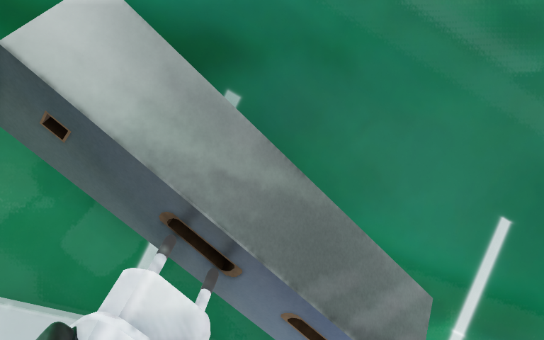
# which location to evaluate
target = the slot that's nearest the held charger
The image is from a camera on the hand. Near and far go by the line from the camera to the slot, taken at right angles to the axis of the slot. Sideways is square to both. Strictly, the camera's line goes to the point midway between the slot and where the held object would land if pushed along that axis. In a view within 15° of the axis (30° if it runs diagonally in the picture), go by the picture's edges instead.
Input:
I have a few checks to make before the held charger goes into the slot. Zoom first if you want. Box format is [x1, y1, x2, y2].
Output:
[70, 120, 290, 340]
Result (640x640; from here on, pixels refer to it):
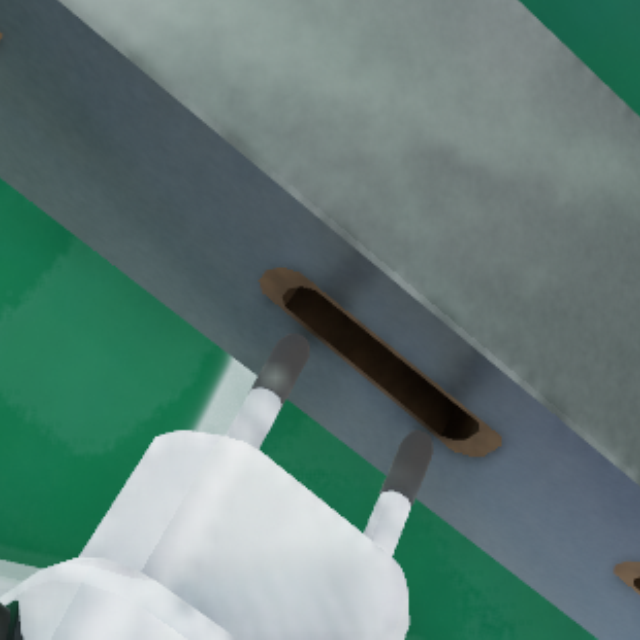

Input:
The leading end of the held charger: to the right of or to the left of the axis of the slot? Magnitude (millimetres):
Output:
left, 0.7 mm

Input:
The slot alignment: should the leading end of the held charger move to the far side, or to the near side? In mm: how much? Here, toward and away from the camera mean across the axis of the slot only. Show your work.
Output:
Leading end at (361, 388), slot at (382, 365)
Gap along the axis ≈ 0.6 mm
Pushed straight in, it lands at (364, 384)
Its miss has a component of 25.5 px to the far side
Scale that way ≈ 3.75 px/mm
Offset = 25.5 / 3.75 = 6.8 mm
Final answer: near side, 6.8 mm

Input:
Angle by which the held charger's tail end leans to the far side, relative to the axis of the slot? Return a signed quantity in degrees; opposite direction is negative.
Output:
-16

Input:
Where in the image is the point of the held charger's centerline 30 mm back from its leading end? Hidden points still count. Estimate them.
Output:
(250, 621)

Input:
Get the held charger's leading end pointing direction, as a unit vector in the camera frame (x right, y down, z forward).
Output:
[0.20, -0.57, 0.80]

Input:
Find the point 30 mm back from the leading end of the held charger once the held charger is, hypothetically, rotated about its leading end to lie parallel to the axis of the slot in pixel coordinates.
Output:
(206, 635)

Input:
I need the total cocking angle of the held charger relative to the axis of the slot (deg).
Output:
17°

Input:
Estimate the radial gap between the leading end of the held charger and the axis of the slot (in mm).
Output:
6.8 mm
